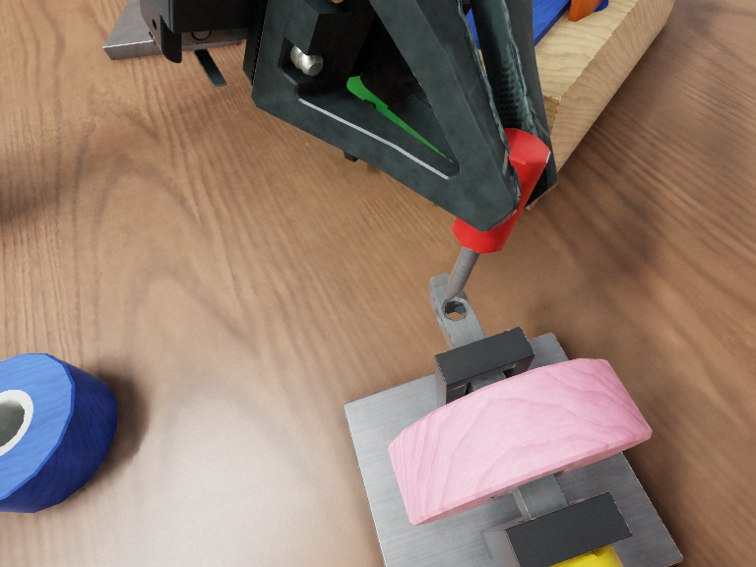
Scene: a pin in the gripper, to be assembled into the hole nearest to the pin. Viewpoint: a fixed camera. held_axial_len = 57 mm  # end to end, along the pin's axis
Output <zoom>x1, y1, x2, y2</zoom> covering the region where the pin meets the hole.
<zoom>390, 220, 520, 350</zoom>
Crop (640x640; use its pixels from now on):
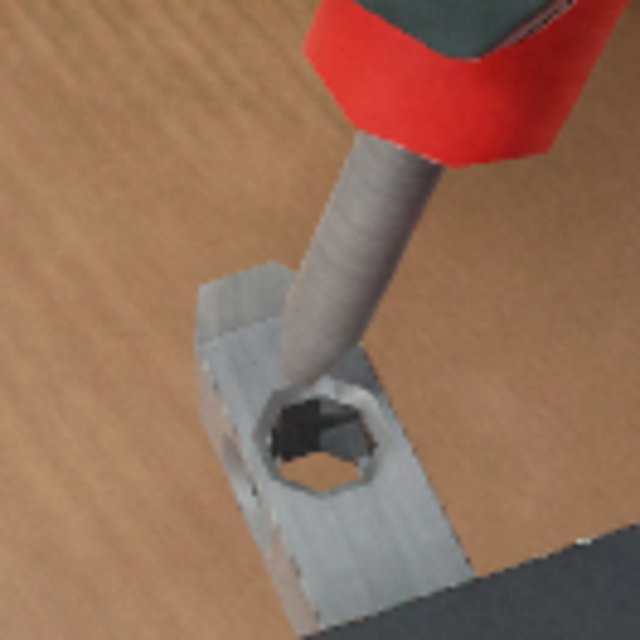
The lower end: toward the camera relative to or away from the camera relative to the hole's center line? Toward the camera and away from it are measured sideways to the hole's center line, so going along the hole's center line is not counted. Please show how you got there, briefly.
Lower end at [299, 375], hole at [322, 436]
Gap along the axis ≈ 4.7 mm
Pushed straight in, it lands at [298, 407]
Its miss has a component of 27.3 px away from the camera
Scale that way ≈ 12.77 px/mm
Offset = 27.3 / 12.77 = 2.1 mm
So: Away
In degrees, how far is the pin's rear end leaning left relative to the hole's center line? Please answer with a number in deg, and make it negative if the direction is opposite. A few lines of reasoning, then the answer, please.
Lower end at [299, 375]
20 mm back along its center line: [393, 168]
If it were straight, that would be at [304, 217]
The difference has a component of 88.1 px right
At about 16.94 px/mm, that's 88.1 / 16.94 = 5.2 mm
Its rear end leans asin(5.2 / 20) = 15° that way, so its lower end points left
So: -15
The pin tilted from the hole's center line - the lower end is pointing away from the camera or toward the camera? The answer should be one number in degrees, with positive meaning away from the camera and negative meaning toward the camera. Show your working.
Lower end at [299, 375]
20 mm back along its center line: [393, 168]
If it were straight, that would be at [304, 217]
The difference has a component of 63.5 px away from the camera
At about 13.83 px/mm, that's 63.5 / 13.83 = 4.6 mm
Its rear end leans asin(4.6 / 20) = 13° that way, so its lower end points toward the camera
So: -13
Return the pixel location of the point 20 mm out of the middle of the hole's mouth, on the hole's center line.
[330, 289]
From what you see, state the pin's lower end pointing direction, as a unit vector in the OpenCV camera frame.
[-0.16, 0.66, 0.74]
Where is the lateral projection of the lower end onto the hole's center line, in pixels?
[324, 405]
